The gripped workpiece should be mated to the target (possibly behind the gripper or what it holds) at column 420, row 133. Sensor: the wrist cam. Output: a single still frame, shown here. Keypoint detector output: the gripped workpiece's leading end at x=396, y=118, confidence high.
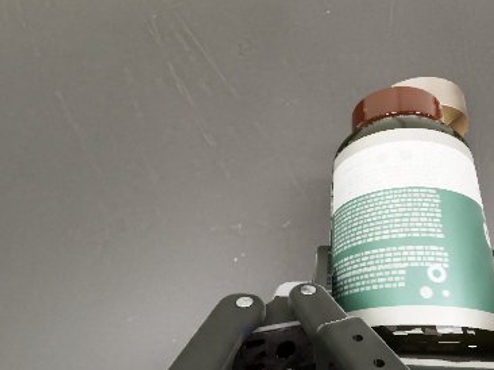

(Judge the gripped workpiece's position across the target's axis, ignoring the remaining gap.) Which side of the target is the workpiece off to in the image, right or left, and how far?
Left, 11.6 mm
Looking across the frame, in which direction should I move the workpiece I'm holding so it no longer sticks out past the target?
To the right.
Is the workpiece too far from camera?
No
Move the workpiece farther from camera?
Yes
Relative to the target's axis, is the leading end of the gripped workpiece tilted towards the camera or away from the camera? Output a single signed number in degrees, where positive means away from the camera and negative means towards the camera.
4
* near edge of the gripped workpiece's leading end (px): x=391, y=87
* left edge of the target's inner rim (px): x=375, y=139
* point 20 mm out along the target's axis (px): x=424, y=162
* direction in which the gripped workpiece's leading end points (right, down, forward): [0.04, -0.85, 0.52]
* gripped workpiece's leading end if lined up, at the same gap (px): x=421, y=144
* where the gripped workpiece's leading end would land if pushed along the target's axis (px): x=394, y=106
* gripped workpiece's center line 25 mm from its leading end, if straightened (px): x=400, y=160
